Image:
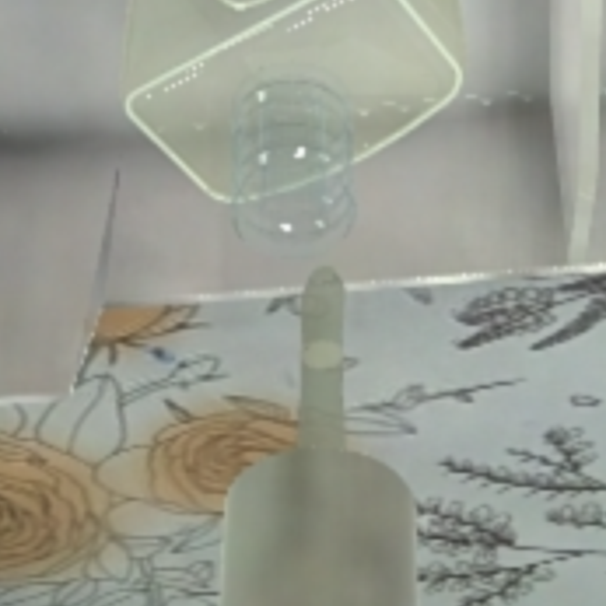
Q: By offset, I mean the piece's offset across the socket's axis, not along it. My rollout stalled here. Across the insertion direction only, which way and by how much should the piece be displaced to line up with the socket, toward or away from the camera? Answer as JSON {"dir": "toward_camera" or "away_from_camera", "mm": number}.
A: {"dir": "toward_camera", "mm": 2.7}
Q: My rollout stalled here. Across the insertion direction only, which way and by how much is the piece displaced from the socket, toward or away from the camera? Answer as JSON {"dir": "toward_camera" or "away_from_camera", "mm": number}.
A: {"dir": "away_from_camera", "mm": 2.7}
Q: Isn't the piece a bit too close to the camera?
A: No
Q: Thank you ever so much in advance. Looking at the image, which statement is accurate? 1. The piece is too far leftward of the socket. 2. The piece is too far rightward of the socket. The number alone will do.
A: 2
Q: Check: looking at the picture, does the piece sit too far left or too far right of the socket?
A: Too far right
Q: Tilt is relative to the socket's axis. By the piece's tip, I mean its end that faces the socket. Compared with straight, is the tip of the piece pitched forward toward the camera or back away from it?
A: The tip is pitched back away from the camera.
